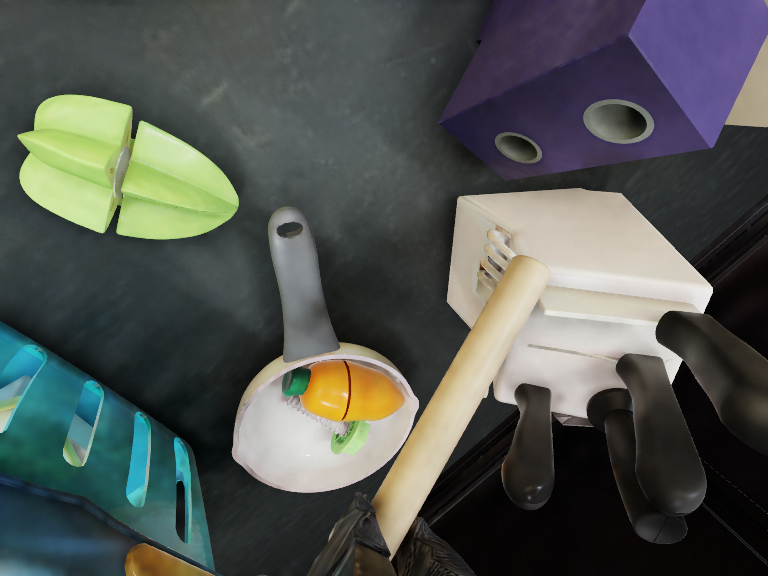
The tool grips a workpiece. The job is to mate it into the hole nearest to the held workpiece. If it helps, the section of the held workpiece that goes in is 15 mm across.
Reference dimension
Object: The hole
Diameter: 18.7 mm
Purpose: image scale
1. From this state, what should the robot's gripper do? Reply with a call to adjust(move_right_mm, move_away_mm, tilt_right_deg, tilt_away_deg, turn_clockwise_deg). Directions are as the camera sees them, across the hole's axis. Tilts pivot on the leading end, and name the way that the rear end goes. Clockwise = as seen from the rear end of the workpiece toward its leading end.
adjust(3.8, -5.9, 2, 3, 0)
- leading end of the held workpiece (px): (533, 264)
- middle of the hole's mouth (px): (617, 122)
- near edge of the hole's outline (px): (626, 105)
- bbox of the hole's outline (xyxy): [589, 103, 646, 139]
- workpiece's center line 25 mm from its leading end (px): (499, 324)
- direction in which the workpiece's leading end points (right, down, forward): [0.51, -0.85, 0.10]
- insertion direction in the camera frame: [0.47, -0.88, 0.07]
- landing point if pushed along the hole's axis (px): (601, 129)
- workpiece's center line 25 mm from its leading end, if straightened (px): (502, 325)
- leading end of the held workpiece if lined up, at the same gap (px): (545, 264)
